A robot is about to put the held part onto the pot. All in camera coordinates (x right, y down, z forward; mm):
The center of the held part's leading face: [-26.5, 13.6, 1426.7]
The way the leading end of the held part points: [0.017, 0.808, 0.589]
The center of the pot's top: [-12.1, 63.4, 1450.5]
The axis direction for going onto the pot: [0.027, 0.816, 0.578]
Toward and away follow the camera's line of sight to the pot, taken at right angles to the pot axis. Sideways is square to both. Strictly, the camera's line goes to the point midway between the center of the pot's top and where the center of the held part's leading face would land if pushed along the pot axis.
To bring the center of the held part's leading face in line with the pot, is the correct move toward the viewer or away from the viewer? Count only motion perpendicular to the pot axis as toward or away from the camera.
toward
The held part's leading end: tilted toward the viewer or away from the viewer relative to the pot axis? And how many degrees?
away, 0.8°
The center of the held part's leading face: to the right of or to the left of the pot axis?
left
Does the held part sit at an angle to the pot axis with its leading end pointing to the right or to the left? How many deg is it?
left, 0.5°
